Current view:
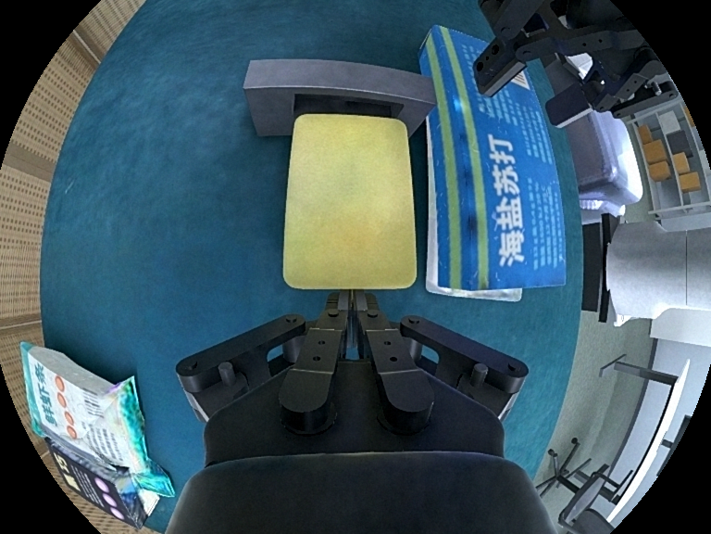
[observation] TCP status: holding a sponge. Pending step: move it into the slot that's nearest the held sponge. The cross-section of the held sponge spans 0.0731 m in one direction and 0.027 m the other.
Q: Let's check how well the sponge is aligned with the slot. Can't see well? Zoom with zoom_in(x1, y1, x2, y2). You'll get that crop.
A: zoom_in(180, 50, 530, 400)
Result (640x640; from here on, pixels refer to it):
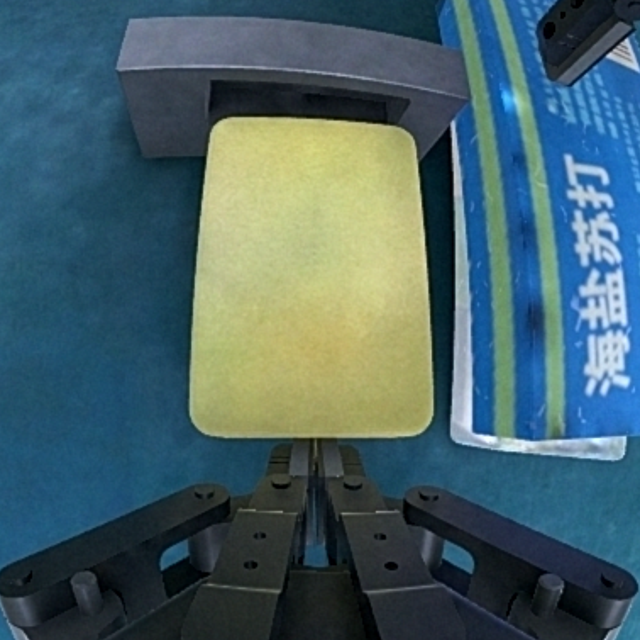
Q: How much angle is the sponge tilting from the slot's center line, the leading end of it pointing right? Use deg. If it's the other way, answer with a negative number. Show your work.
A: Leading end at (311, 138)
50 mm back along its center line: (311, 255)
If it were straight, that would be at (312, 259)
The difference has a component of 1.2 px left
At about 2.93 px/mm, that's 1.2 / 2.93 = 0.4 mm
Its rear end leans asin(0.4 / 50) = 0° that way
Final answer: 0
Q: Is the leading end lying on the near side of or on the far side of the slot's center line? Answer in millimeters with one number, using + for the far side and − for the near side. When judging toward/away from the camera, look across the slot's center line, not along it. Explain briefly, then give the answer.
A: Leading end at (311, 138), slot at (305, 108)
Gap along the axis ≈ 12.7 mm
Pushed straight in, it lands at (311, 112)
Its miss has a component of 4.2 px to the far side
Scale that way ≈ 1.44 px/mm
Offset = 4.2 / 1.44 = 2.9 mm
Final answer: 2.9
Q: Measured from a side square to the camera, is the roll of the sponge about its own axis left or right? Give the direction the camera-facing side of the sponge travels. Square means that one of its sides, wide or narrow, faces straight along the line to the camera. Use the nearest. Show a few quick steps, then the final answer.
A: Across its leading end, its midline runs from (224, 136) to (396, 145)
Square to the camera, that would run from (225, 140) to (398, 141)
So it's rolled about 5° right
Final answer: right
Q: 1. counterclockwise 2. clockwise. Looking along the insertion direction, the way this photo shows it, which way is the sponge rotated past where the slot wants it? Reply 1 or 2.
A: 1
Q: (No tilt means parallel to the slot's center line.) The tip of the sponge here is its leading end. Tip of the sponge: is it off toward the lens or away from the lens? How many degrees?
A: Away from the lens, 5°
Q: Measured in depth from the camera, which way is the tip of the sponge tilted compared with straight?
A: Away from the camera
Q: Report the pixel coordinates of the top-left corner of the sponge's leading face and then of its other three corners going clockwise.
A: (221, 114), (405, 125), (389, 163), (226, 156)
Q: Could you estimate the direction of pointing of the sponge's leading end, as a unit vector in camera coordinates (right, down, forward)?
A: [0.00, -0.99, 0.10]
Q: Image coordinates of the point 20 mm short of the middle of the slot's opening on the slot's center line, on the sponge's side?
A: (304, 150)
